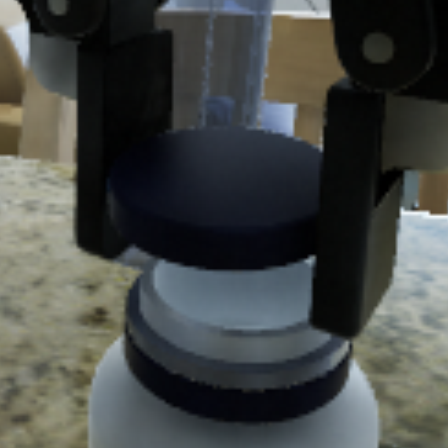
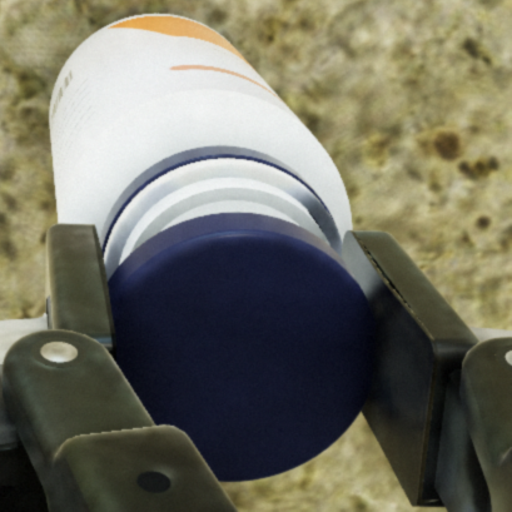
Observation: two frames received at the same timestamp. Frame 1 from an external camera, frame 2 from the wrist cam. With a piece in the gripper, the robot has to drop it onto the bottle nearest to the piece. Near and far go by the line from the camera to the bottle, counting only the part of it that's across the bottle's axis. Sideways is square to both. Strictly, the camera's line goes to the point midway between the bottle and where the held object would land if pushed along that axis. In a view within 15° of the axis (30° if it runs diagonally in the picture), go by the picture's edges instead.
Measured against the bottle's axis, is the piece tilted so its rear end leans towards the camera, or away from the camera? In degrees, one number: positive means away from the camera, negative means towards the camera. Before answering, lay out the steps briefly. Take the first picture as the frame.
If it were straight, the piece would be seen about 66° from end-on
It's seen about 62° from end-on
Its rear end leans 66 - 62 = 4° towards the camera, so its leading end points away from the camera
Answer: -4
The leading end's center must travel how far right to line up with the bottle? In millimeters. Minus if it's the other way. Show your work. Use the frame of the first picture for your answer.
Leading end at (226, 206), bottle at (239, 280)
Gap along the axis ≈ 13.0 mm
Pushed straight on, it lands at (222, 278)
Its miss has a component of 16.6 px left
Scale that way ≈ 5.99 px/mm
Offset = 16.6 / 5.99 = 2.8 mm
Answer: 2.8
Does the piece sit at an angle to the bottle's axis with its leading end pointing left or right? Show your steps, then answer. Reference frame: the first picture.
Leading end at (226, 206)
10 mm back along its center line: (227, 149)
If it were straight, that would be at (229, 147)
The difference has a component of 2.1 px left
At about 6.24 px/mm, that's 2.1 / 6.24 = 0.3 mm
Its rear end leans asin(0.3 / 10) = 2° that way, so its leading end points right
Answer: Right
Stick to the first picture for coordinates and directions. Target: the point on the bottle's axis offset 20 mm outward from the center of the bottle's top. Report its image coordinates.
(246, 166)
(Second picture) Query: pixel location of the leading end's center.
(228, 337)
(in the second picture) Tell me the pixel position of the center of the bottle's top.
(230, 291)
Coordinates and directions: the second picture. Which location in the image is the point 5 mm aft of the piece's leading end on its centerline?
(235, 357)
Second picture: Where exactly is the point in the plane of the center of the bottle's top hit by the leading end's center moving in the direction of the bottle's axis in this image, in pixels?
(212, 297)
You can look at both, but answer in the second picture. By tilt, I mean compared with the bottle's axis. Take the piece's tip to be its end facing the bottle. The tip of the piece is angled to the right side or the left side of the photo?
It is angled to the right side.
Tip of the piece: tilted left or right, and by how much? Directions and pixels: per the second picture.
Right by 2°
